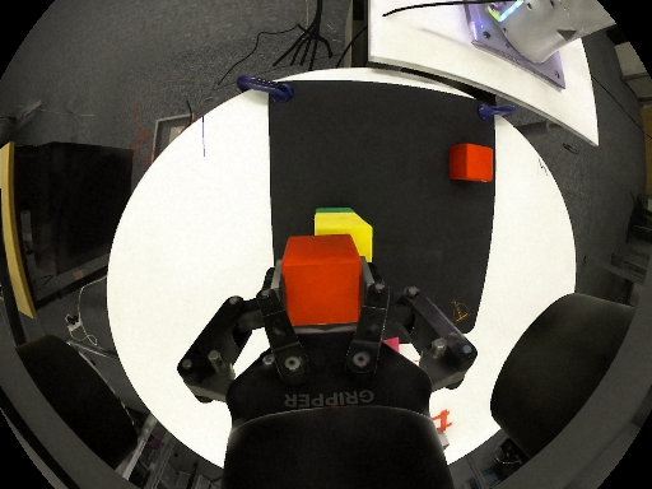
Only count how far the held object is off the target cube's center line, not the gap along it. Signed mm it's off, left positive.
20.6 mm
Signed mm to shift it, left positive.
-20.6 mm
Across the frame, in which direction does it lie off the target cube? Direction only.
left
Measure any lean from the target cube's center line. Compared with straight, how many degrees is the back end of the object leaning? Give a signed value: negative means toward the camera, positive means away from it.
+8°
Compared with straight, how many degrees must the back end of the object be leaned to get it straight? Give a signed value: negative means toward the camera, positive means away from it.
-8°
